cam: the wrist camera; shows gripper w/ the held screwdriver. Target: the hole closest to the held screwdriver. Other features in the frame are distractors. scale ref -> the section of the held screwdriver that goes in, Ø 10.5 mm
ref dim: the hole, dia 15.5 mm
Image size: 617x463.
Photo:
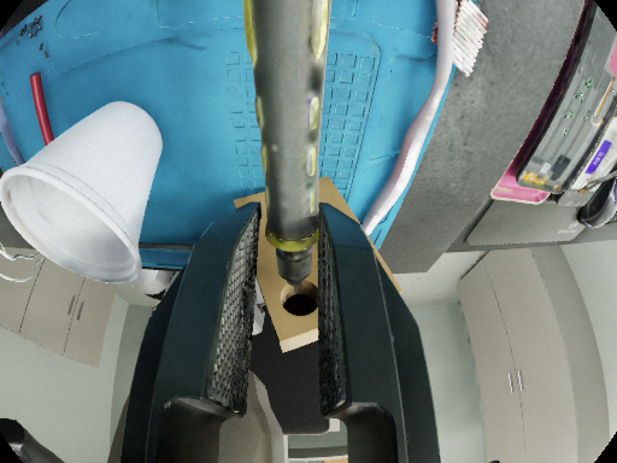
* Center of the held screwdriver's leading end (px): (295, 293)
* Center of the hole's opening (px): (300, 297)
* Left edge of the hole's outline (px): (280, 296)
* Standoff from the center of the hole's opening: 10.4 mm
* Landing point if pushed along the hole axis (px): (296, 303)
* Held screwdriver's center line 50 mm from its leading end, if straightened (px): (294, 182)
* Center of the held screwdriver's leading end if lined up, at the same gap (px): (300, 285)

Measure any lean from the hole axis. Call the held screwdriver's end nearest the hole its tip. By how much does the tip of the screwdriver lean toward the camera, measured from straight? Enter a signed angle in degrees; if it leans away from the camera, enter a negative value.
13.2°

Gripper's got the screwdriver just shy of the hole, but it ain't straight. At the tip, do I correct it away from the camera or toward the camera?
Away

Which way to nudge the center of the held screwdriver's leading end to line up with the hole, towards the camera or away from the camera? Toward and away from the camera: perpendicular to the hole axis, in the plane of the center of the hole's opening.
Away

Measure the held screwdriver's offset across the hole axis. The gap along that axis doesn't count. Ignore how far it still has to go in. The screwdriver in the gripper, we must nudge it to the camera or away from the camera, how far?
Away from the camera, 2.9 mm.

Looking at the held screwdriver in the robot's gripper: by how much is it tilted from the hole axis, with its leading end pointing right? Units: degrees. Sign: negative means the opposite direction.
1.3

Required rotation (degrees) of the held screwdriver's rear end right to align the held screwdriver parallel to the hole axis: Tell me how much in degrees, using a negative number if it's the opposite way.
1.3
